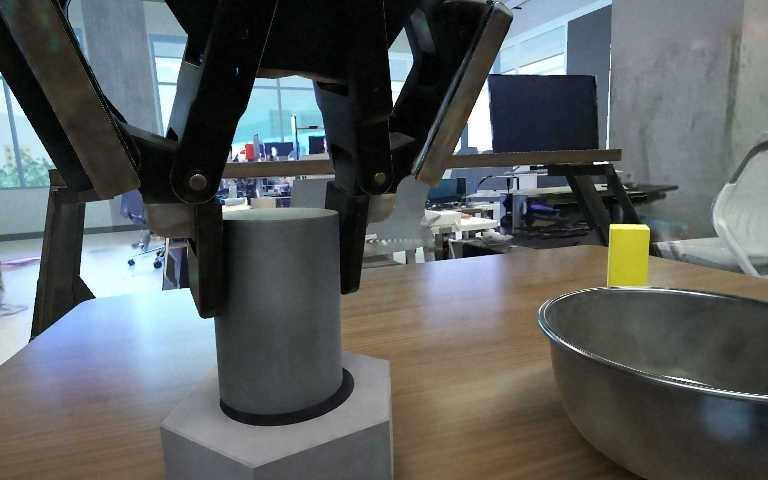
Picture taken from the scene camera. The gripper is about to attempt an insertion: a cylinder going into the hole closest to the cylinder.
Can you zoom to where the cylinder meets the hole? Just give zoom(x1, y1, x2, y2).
zoom(110, 150, 440, 480)
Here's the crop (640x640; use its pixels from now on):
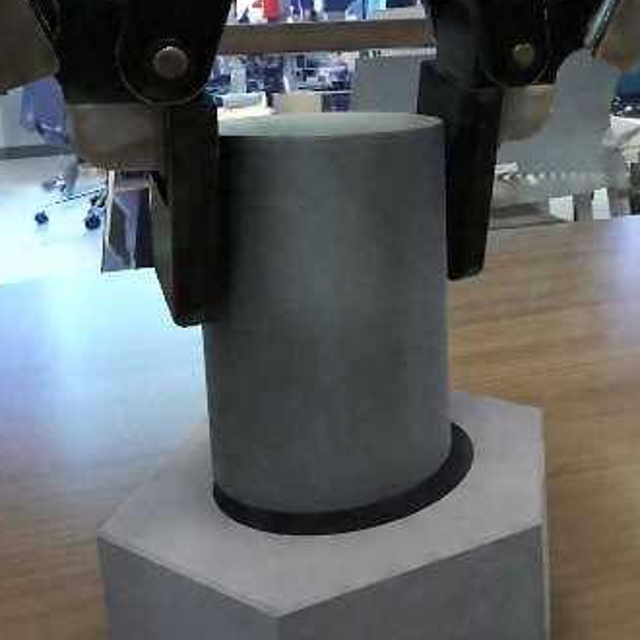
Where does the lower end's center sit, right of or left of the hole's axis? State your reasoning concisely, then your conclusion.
Lower end at [335, 450], hole at [347, 462]
Gap along the axis ≈ 1.8 mm
Pushed straight in, it lands at [335, 459]
Its miss has a component of 11.1 px left
Scale that way ≈ 5.5 px/mm
Offset = 11.1 / 5.5 = 2.0 mm
Final answer: left
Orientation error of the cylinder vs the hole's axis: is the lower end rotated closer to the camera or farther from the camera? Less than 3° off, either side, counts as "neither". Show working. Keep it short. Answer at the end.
Lower end at [335, 450]
50 mm back along its center line: [323, 189]
If it were straight, that would be at [313, 189]
The difference has a component of 0.4 px closer to the camera
At about 0.91 px/mm, that's 0.4 / 0.91 = 0.4 mm
Its tail end leans asin(0.4 / 50) = 0° that way
Final answer: neither
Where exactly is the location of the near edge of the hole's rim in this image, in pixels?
[353, 531]
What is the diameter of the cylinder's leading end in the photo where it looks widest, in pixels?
241
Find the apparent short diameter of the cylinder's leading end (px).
109
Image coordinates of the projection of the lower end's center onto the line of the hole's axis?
[346, 453]
